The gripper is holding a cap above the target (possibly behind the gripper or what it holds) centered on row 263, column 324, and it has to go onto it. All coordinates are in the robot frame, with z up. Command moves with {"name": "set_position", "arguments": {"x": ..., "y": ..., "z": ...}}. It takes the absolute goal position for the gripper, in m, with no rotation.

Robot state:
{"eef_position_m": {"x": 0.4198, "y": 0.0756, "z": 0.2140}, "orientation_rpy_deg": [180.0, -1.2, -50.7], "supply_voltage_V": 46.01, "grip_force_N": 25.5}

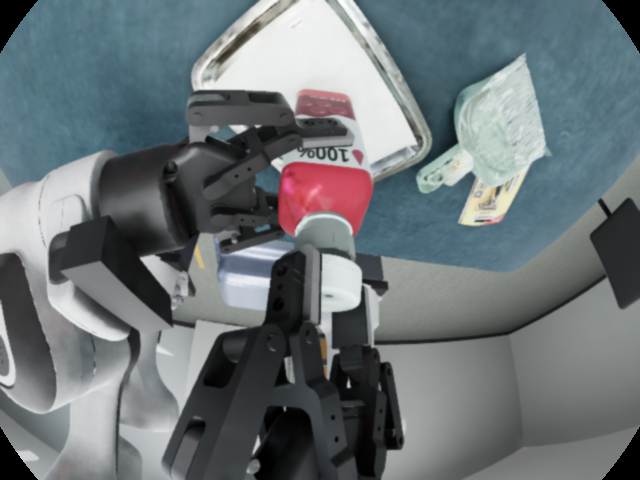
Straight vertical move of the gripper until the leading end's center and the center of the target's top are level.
{"name": "set_position", "arguments": {"x": 0.4198, "y": 0.0756, "z": 0.2088}}
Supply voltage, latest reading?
46.01 V
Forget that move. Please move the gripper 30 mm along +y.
{"name": "set_position", "arguments": {"x": 0.4198, "y": 0.1056, "z": 0.2140}}
